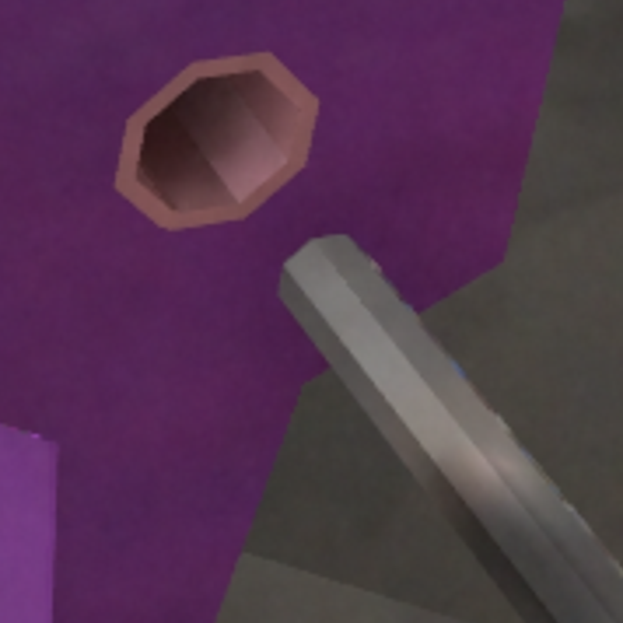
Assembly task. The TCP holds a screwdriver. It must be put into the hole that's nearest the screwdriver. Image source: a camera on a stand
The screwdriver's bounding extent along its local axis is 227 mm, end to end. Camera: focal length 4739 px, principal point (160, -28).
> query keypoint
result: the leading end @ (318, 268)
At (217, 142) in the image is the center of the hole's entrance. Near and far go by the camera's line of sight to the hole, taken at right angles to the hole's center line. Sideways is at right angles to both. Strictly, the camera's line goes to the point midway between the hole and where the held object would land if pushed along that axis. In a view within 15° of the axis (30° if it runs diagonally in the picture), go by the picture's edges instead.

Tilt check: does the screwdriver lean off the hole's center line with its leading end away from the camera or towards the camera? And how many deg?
0 deg
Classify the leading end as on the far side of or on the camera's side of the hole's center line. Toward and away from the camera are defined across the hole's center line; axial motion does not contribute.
far side
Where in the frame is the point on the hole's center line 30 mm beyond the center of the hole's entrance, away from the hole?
(478, 500)
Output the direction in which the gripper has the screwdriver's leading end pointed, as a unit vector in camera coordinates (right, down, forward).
[-0.43, -0.53, 0.73]
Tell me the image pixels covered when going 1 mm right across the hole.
18.9
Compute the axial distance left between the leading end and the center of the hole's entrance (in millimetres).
10 mm
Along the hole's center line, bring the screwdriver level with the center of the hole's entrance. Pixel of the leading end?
(240, 162)
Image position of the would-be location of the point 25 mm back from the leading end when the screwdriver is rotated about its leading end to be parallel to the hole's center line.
(545, 579)
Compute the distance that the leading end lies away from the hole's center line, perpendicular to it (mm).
2 mm
